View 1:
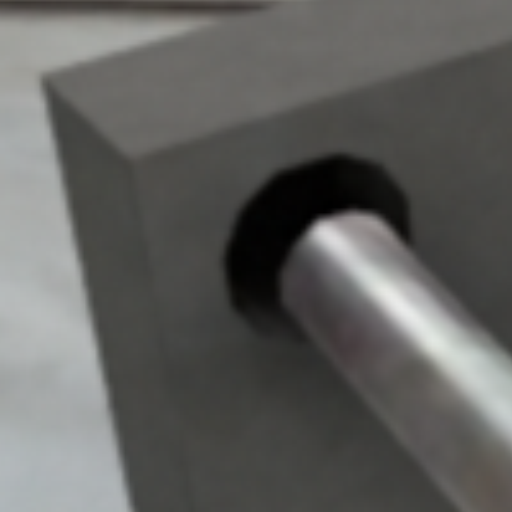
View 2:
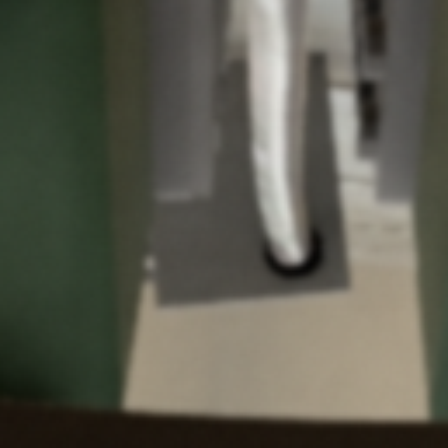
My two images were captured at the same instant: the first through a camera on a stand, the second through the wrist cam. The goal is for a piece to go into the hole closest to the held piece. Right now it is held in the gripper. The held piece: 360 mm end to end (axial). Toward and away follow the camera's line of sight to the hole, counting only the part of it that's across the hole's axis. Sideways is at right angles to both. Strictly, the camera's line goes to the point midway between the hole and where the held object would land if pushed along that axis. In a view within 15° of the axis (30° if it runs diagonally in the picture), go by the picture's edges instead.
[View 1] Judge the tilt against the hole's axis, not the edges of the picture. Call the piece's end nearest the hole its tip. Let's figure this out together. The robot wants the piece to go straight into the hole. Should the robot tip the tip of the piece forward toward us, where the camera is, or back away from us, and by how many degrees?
Back away from us, 7 degrees.
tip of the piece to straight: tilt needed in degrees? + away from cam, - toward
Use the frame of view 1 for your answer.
+7°
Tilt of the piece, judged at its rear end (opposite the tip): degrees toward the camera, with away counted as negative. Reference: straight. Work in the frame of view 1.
-7°
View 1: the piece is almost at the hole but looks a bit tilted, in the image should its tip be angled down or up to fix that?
its tip should be angled down.
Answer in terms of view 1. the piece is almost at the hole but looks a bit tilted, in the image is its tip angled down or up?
its tip is angled up.
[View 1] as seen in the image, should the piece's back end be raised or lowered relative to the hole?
it should be raised.
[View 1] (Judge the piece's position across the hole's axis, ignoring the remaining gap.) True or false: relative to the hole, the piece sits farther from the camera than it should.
True
